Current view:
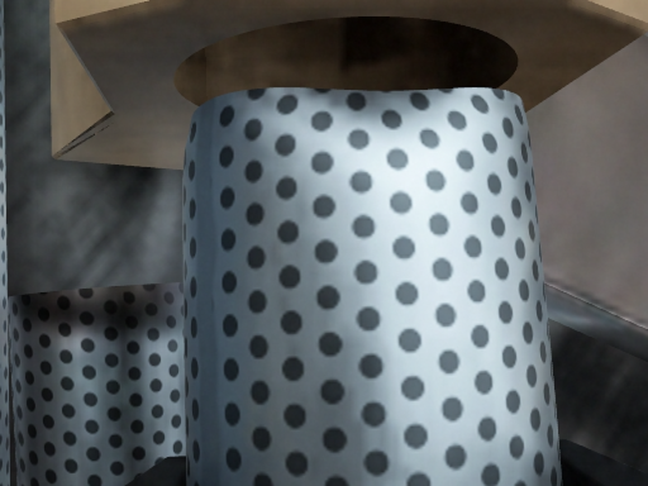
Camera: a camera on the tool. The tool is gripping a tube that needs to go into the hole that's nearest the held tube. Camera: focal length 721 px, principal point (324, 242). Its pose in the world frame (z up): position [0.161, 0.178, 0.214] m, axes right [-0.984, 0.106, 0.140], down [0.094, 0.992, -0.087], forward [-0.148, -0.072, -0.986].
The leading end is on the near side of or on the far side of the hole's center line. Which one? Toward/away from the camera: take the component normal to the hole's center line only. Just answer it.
near side
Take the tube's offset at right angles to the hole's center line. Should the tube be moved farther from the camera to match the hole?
Yes
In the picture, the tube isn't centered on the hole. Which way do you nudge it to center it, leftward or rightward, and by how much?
Leftward, 1 mm
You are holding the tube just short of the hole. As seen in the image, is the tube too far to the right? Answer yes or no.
Yes
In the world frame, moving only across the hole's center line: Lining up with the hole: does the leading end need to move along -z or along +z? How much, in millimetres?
-z, 7 mm
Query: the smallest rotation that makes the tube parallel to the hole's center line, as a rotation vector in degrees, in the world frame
[-2, 0, 0]
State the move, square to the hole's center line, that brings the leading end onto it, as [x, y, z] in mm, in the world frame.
[-0.4, 0.0, -6.8]
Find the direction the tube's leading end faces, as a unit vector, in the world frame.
[-0.06, -1.00, -0.03]
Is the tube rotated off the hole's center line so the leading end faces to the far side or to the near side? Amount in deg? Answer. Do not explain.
far side, 2 degrees
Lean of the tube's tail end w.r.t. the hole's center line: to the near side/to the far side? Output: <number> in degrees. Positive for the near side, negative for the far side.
2
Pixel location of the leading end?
(352, 126)
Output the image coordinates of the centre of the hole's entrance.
(344, 82)
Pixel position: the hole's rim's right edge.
(514, 73)
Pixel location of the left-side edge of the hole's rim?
(178, 92)
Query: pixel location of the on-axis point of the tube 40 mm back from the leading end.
(367, 400)
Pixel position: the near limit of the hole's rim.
(340, 17)
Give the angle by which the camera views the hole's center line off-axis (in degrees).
73 degrees
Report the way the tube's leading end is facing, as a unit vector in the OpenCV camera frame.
[-0.05, -0.99, 0.11]
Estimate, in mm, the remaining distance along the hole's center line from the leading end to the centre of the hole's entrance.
9 mm
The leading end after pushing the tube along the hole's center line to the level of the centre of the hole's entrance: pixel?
(350, 68)
